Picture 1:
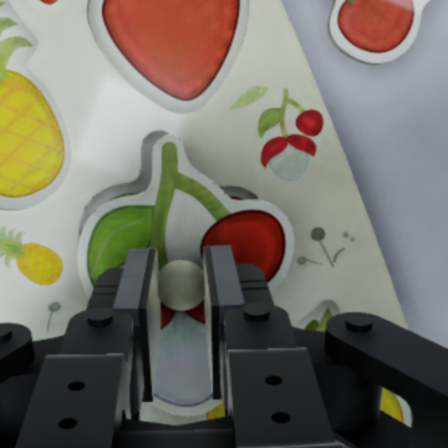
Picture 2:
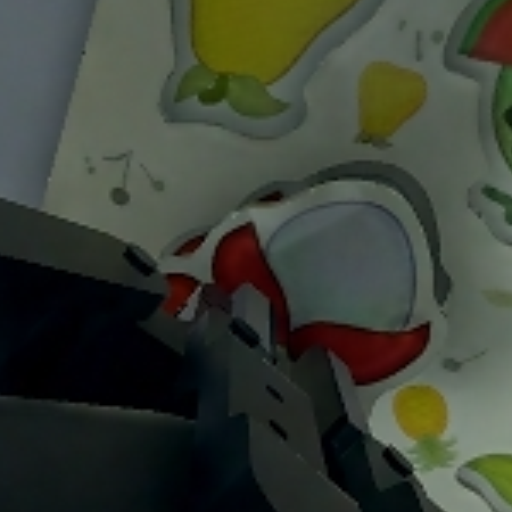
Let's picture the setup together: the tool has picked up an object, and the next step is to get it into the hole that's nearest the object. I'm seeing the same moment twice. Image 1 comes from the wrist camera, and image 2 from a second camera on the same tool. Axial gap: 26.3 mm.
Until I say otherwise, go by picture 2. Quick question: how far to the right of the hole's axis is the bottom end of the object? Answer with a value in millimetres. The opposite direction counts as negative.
-2.9
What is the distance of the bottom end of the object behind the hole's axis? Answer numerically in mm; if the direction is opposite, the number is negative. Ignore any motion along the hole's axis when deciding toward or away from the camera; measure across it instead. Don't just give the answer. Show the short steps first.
Leading end at (274, 341), hole at (297, 303)
Gap along the axis ≈ 26.3 mm
Pushed straight in, it lands at (287, 290)
Its miss has a component of 10.6 px toward the viewer
Scale that way ≈ 3.96 px/mm
Offset = 10.6 / 3.96 = 2.7 mm
Answer: -2.7
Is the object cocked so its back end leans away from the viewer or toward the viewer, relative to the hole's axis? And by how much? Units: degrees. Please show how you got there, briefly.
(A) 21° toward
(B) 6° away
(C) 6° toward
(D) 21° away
If it were straight, the object would be seen about 28° from end-on
It's seen about 22° from end-on
Its back end leans 28 - 22 = 6° toward the viewer, so its leading end points away from the viewer
Answer: C
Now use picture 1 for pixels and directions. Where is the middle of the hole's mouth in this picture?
(165, 263)
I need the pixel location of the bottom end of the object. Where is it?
(176, 283)
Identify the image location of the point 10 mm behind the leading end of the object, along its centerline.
(175, 295)
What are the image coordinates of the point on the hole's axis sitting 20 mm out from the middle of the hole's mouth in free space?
(162, 275)
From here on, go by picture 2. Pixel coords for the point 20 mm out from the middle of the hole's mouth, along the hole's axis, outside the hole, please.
(288, 342)
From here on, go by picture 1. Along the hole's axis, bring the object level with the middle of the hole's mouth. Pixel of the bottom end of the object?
(178, 266)
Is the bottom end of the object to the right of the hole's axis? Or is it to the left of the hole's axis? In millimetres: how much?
Right, 3.9 mm
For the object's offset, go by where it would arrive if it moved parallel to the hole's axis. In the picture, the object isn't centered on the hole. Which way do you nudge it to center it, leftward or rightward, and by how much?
Leftward, 3.9 mm
